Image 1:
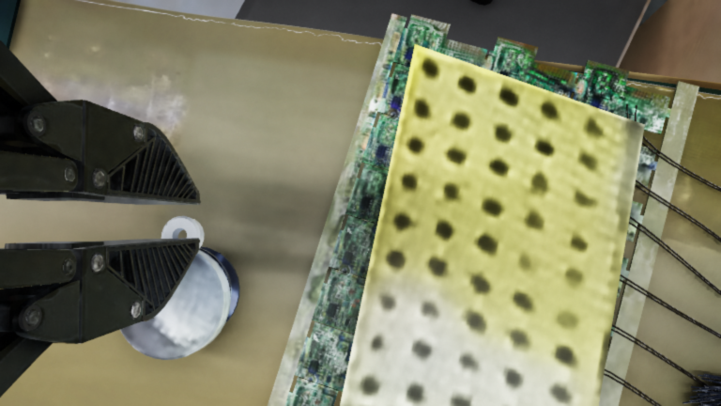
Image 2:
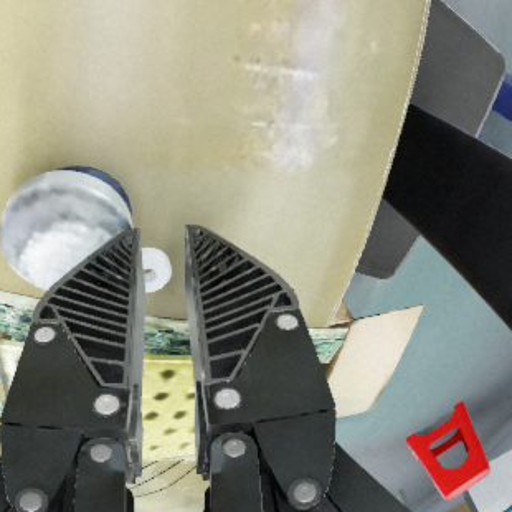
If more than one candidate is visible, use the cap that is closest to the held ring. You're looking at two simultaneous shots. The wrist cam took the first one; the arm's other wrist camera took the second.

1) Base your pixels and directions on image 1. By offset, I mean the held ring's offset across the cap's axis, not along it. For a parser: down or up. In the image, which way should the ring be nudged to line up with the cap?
down
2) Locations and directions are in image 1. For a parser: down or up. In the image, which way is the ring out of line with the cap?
up
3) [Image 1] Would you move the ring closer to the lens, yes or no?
No
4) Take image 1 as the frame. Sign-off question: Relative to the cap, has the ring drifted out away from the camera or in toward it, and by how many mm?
In toward the camera, 10 mm
